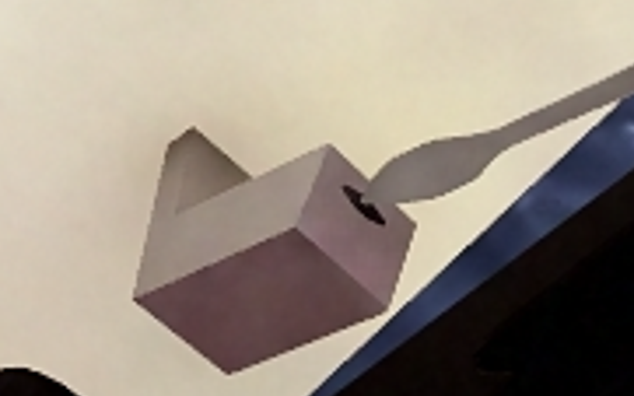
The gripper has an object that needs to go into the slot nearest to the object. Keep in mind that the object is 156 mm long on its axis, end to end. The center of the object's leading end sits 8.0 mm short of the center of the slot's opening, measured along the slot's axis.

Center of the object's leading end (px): (361, 202)
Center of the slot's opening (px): (363, 205)
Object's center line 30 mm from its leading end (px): (566, 108)
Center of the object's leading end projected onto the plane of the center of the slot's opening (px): (311, 224)
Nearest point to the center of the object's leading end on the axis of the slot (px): (412, 183)
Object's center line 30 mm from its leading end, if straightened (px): (569, 109)

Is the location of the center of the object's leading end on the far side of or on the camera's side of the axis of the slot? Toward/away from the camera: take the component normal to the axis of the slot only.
Camera's side

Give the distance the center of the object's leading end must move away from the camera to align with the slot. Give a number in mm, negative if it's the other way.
+9
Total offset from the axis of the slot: 9 mm
